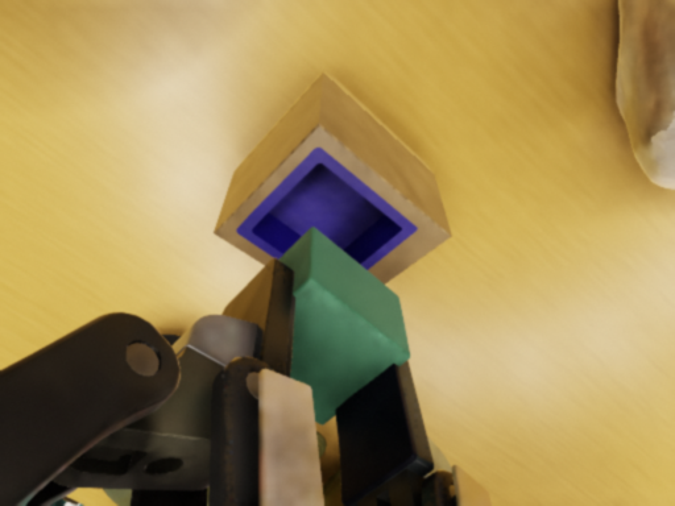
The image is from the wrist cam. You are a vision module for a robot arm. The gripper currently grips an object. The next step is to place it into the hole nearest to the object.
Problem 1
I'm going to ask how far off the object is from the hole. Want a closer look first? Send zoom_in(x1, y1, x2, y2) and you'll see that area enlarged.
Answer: zoom_in(120, 0, 530, 410)
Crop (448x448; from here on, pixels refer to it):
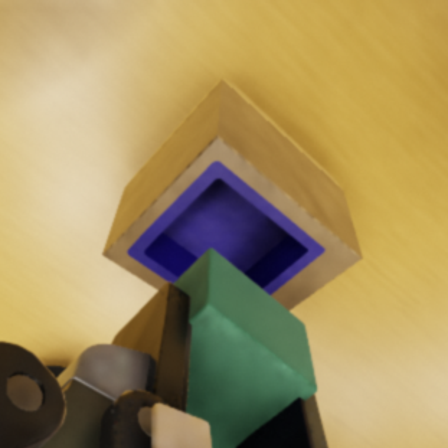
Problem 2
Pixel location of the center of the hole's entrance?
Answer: (226, 252)
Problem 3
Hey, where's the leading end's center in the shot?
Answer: (217, 326)
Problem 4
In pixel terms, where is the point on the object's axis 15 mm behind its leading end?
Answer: (218, 363)
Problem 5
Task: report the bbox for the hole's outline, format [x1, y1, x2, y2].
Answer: [140, 176, 311, 313]
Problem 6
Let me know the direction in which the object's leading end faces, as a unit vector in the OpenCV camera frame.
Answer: [-0.05, -0.50, 0.86]
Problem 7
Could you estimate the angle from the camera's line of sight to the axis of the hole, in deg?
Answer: 38.0°
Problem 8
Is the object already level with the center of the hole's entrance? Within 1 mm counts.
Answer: No
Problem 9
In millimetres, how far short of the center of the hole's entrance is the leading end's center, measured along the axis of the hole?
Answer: 28 mm
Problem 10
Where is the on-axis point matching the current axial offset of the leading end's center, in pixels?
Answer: (223, 318)
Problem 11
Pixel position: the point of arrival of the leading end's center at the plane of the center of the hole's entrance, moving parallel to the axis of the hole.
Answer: (220, 260)
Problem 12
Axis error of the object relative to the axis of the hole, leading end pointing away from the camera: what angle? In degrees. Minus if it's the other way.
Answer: 10.5
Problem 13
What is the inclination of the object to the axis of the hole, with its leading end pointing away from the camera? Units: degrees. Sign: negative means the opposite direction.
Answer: 10.5
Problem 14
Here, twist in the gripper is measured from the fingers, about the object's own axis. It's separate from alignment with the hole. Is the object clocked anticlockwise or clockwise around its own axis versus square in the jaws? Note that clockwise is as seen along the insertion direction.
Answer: Clockwise
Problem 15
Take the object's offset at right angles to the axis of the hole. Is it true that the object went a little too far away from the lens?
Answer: Yes
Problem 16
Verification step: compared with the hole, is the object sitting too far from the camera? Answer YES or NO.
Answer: YES
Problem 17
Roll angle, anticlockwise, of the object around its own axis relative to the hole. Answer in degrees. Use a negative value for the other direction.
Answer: -1.6
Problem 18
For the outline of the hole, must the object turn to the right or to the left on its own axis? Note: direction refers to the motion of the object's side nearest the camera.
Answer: Left
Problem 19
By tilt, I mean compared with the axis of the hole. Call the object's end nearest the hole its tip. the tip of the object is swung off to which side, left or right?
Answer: left
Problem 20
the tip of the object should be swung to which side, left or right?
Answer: right
